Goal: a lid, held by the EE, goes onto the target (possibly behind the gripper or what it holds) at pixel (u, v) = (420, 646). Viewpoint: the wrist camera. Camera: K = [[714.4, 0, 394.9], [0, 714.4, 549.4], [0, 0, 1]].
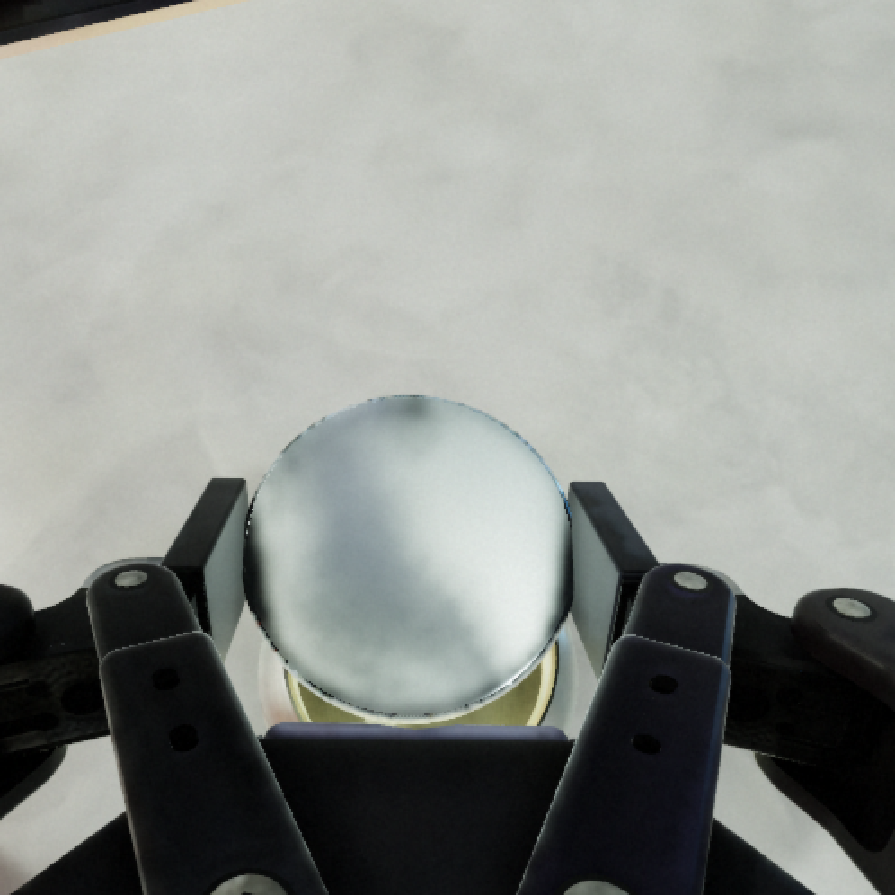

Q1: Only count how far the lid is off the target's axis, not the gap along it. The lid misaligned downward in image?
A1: No
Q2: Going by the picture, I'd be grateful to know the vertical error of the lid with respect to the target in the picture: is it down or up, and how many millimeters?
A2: Up, 15 mm
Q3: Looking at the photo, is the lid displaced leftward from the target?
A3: Yes
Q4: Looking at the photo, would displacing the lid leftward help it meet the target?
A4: No
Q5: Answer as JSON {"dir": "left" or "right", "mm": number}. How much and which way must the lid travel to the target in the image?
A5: {"dir": "right", "mm": 3}
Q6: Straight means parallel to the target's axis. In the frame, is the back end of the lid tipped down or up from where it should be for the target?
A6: down
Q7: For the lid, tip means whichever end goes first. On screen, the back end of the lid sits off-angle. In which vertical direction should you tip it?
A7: Up
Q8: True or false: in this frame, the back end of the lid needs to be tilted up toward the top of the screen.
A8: True
